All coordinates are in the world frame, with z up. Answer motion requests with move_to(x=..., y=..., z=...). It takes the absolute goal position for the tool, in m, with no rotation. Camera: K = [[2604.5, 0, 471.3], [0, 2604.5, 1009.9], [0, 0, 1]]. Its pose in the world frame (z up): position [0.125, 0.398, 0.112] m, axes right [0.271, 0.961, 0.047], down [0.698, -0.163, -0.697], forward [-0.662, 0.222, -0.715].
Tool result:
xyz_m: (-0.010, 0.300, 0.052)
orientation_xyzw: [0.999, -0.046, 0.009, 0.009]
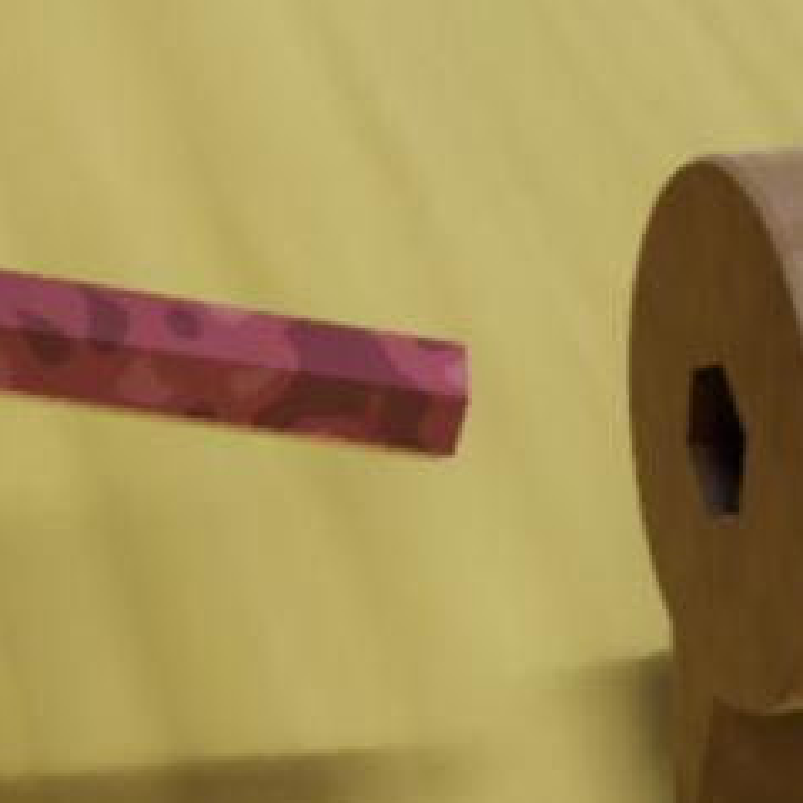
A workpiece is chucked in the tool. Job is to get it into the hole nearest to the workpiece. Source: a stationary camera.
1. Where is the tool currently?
(-0.010, 0.300, 0.052)
